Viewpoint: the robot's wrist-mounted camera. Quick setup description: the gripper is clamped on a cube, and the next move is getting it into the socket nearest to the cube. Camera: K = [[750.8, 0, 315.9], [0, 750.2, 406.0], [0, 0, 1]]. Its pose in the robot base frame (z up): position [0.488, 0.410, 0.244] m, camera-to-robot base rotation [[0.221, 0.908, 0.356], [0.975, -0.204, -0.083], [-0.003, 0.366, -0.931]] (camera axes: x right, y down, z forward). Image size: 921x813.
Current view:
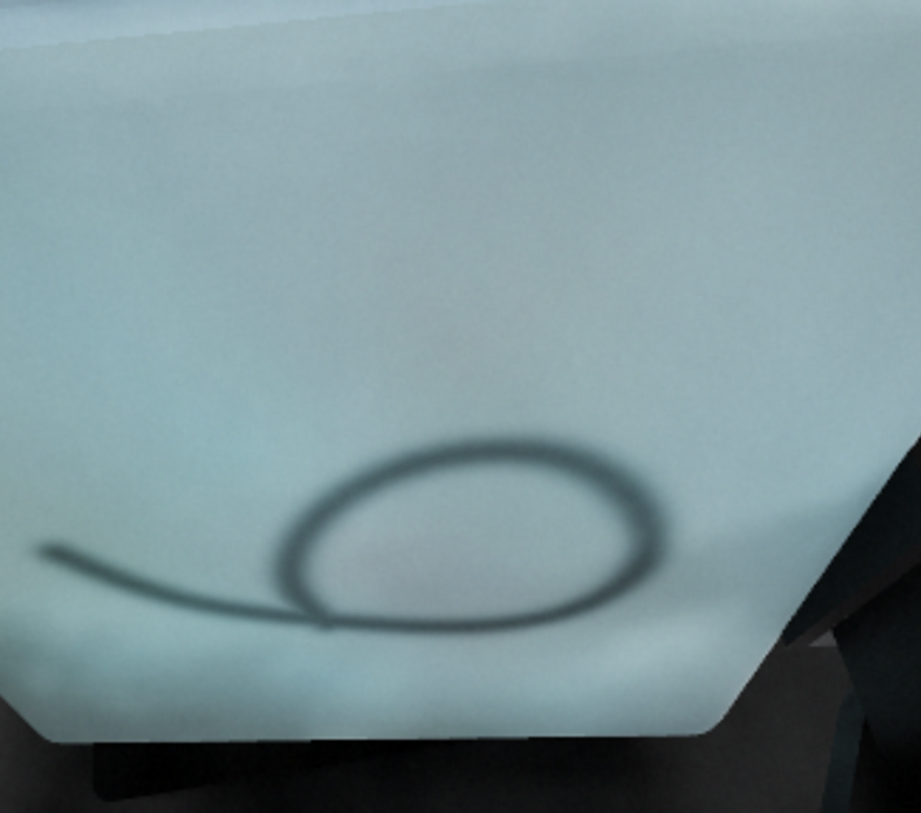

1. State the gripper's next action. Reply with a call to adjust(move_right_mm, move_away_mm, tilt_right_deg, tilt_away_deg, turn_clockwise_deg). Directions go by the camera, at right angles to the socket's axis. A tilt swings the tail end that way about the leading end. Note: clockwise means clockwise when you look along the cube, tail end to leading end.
adjust(-4.3, 4.4, -7, -7, -7)
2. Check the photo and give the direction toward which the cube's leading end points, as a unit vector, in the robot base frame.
[0.90, -0.11, -0.42]
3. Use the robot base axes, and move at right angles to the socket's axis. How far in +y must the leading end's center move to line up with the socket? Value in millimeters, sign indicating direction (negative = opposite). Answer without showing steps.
-4.9
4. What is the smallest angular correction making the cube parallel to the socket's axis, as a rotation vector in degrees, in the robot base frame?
[3, 8, 5]
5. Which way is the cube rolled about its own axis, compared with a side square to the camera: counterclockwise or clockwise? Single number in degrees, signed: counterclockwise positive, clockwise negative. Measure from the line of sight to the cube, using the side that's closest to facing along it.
-2.3
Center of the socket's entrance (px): [334, 493]
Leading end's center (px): [360, 475]
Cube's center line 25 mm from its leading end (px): [349, 336]
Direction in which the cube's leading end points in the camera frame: [0.09, 0.69, 0.72]
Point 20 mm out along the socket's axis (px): [308, 420]
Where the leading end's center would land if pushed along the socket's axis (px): [369, 509]
